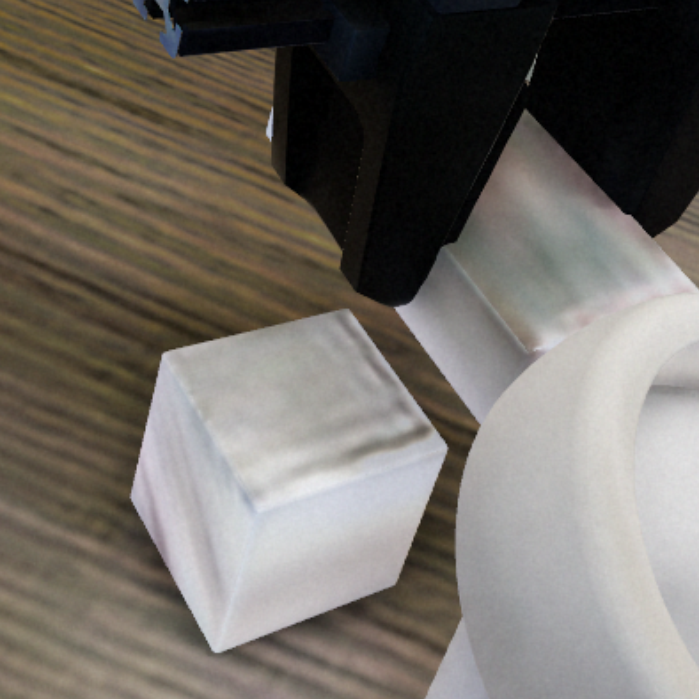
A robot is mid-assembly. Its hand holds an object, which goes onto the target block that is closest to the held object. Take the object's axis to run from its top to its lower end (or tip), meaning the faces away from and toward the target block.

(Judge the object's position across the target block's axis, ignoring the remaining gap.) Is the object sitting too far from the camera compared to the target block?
Yes
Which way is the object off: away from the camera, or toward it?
away
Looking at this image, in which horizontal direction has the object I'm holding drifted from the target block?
To the right.
